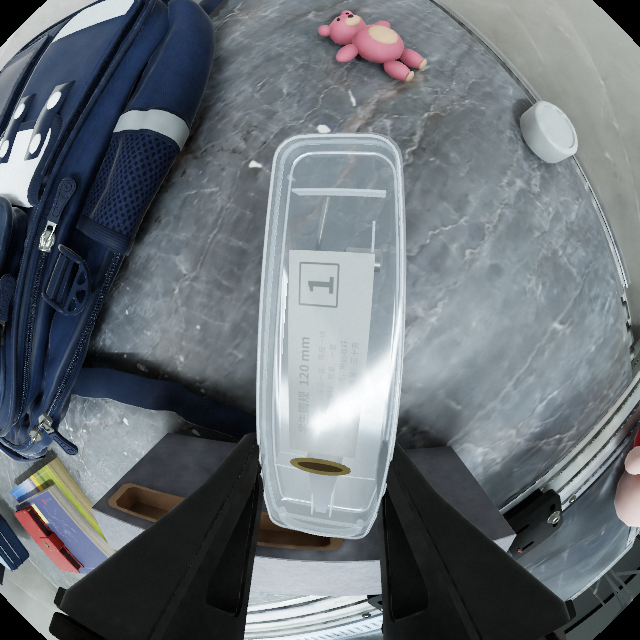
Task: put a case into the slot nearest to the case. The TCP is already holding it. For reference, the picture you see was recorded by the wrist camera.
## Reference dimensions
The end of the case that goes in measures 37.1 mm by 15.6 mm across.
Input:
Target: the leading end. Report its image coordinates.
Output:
(319, 532)
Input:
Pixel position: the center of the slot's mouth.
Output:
(286, 530)
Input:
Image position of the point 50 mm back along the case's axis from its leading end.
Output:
(324, 453)
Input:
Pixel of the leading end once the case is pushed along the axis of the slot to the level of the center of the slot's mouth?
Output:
(319, 533)
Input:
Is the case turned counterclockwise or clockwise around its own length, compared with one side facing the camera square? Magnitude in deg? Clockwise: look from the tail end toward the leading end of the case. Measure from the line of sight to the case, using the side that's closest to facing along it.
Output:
Clockwise, 8.1°
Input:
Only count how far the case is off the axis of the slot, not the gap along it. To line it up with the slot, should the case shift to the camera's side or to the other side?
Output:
the other side
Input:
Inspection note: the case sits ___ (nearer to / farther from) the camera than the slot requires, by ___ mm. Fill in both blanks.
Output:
Nearer to, 1.7 mm
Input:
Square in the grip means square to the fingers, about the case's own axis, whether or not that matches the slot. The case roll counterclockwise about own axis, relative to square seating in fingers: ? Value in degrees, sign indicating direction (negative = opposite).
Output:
-9.9
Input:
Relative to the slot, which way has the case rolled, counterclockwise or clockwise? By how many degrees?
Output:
Clockwise, 9.9°
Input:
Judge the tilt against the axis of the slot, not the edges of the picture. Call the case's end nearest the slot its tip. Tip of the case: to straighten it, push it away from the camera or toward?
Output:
Toward
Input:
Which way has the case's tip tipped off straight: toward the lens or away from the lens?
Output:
Away from the lens, by 9.0°.
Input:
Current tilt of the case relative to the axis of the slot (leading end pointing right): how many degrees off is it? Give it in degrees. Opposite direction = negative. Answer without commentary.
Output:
0.3
